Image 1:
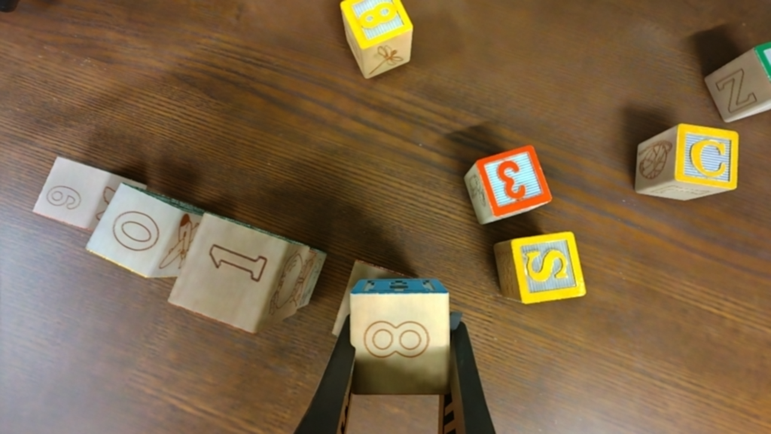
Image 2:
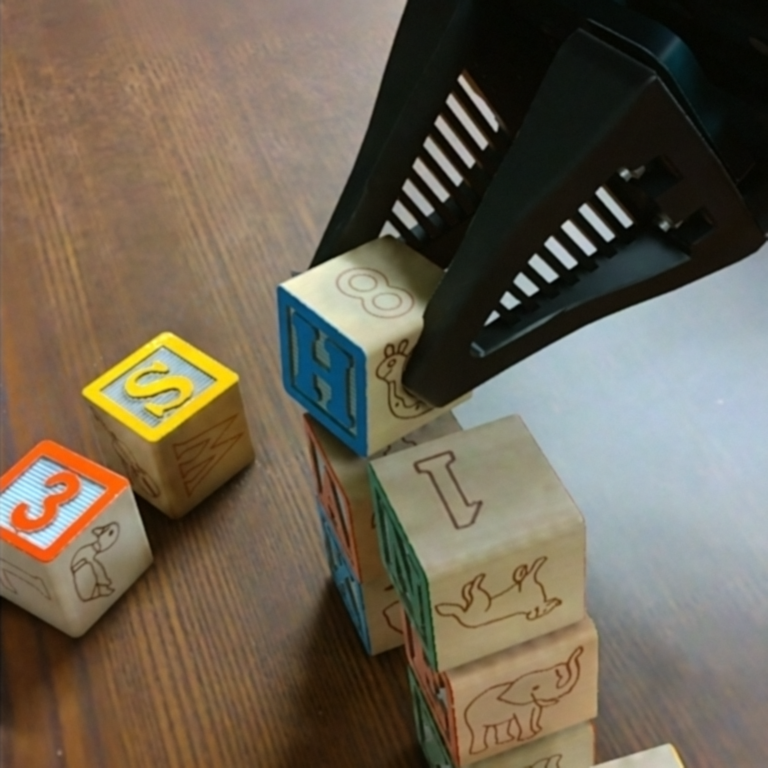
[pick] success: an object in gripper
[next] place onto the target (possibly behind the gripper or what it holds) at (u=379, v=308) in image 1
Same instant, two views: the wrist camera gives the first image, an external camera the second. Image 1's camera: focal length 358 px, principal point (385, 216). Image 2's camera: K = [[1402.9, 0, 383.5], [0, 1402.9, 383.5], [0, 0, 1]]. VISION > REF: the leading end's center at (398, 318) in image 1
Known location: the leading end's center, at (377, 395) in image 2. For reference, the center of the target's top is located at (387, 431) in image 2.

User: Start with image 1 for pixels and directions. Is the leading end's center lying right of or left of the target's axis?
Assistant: Right

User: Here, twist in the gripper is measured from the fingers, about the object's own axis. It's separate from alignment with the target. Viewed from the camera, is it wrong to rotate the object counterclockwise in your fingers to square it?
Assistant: Yes

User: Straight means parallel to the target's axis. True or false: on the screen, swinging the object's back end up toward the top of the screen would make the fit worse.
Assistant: False

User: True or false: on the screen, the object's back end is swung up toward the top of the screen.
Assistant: False

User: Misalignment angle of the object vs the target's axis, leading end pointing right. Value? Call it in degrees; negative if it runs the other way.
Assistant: 1

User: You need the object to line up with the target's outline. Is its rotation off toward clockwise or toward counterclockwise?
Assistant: It's off toward counterclockwise.

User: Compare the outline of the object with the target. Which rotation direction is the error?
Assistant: Counterclockwise

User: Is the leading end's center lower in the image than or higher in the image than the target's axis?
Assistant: Lower

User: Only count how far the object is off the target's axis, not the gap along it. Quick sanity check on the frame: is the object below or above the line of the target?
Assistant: Below

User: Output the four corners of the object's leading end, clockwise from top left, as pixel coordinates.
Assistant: (359, 279), (437, 278), (438, 359), (360, 359)

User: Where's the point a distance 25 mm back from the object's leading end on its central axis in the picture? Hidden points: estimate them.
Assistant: (399, 339)

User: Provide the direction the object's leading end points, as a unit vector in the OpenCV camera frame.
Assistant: [0.03, 0.04, 1.00]

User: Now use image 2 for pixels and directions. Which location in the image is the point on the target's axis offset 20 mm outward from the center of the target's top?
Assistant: (379, 363)

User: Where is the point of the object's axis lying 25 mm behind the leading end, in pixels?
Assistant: (376, 305)

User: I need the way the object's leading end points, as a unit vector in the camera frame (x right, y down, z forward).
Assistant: [0.00, 0.76, 0.65]

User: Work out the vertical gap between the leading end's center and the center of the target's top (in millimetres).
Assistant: 3.0 mm

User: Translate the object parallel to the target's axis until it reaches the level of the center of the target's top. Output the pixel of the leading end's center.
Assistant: (378, 405)

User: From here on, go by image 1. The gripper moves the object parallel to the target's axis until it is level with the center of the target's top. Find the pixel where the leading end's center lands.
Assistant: (398, 317)

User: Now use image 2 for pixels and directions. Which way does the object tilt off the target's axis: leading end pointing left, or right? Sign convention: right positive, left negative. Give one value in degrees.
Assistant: -5

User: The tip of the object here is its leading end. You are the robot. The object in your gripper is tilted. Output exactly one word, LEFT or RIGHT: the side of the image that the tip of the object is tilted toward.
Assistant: LEFT

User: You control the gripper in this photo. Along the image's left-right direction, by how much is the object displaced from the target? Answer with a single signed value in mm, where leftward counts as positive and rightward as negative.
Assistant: +1.3 mm

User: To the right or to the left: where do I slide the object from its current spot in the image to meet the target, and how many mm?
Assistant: To the right, 1.3 mm

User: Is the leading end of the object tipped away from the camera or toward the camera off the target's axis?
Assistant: Toward

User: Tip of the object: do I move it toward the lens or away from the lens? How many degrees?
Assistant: Away from the lens, 3°
